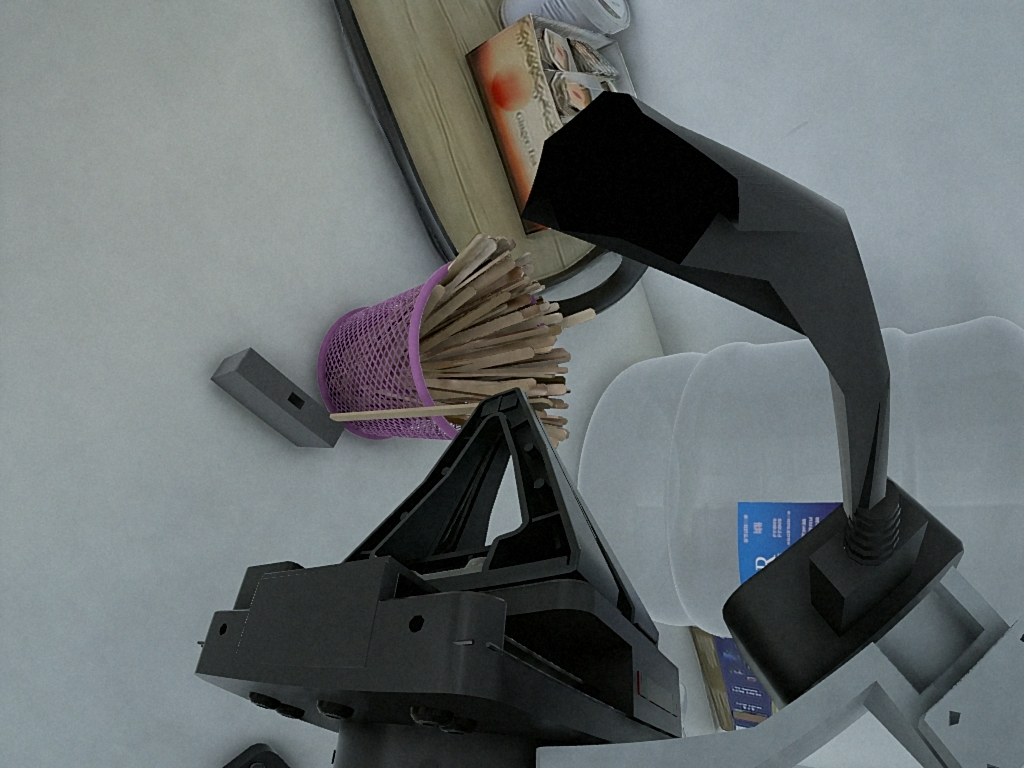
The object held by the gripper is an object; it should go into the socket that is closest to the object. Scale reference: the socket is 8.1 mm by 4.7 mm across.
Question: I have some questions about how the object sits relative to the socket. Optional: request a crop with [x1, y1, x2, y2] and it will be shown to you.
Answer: [250, 350, 370, 470]
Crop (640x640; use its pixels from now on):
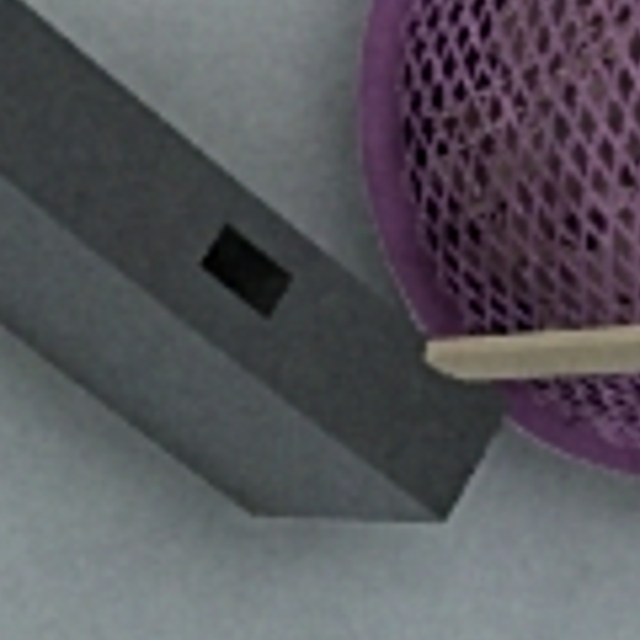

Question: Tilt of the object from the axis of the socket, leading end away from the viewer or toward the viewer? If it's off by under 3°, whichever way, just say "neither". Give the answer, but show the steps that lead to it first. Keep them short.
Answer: If it were straight, the object would be seen about 28° from end-on
It's seen about 35° from end-on
Its tail end leans 35 - 28 = 7° away from the viewer, so its leading end points toward the viewer
Final answer: Toward

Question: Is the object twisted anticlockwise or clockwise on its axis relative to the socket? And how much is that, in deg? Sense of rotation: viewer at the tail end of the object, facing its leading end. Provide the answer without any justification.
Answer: 10° anticlockwise

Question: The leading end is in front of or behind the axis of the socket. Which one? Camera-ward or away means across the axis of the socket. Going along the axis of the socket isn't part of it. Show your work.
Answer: Leading end at [439, 361], socket at [246, 271]
Gap along the axis ≈ 23.5 mm
Pushed straight in, it lands at [316, 369]
Its miss has a component of 59.5 px away from the viewer
Scale that way ≈ 10.23 px/mm
Offset = 59.5 / 10.23 = 5.8 mm
Final answer: Behind

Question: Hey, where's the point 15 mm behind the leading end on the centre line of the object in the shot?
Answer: [549, 354]

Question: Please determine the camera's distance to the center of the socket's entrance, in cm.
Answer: 25.1 cm

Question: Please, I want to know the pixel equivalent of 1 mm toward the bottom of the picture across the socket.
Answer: 11.6

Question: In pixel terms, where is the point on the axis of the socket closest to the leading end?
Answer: [364, 255]
